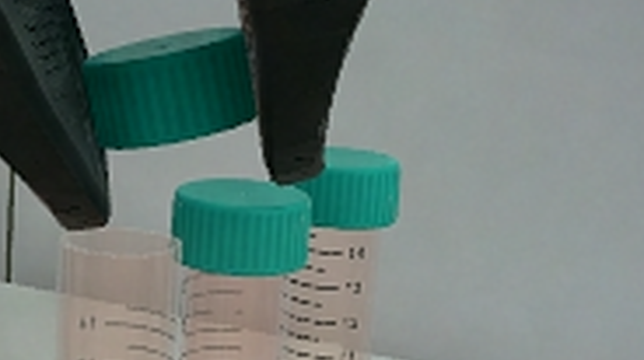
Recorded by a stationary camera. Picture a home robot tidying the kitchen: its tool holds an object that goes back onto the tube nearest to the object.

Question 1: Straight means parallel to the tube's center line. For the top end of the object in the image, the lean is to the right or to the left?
left
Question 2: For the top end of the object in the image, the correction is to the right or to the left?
right
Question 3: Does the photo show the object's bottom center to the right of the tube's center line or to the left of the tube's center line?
Right
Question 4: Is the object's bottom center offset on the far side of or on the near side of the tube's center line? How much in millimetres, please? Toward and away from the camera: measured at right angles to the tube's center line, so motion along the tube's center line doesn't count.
Near side, 12 mm
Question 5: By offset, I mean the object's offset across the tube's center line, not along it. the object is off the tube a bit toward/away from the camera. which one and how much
toward, 12 mm
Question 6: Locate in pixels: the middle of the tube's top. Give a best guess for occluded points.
[120, 240]
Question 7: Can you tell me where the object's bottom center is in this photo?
[180, 127]
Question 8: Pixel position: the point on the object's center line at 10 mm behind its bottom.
[164, 49]
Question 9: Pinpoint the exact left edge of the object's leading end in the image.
[96, 144]
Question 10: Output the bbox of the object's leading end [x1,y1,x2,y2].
[96, 106, 265, 150]
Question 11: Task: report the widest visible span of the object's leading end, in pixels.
172 px
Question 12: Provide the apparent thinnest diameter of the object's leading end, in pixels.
28 px
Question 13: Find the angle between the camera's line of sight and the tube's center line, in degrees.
76°
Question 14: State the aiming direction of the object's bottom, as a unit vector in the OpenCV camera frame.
[0.20, 0.95, 0.24]
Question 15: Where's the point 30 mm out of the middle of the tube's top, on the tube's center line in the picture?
[130, 17]
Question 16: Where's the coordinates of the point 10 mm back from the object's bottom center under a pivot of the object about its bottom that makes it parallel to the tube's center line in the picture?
[184, 47]
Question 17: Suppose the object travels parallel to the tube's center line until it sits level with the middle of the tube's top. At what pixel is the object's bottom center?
[173, 265]
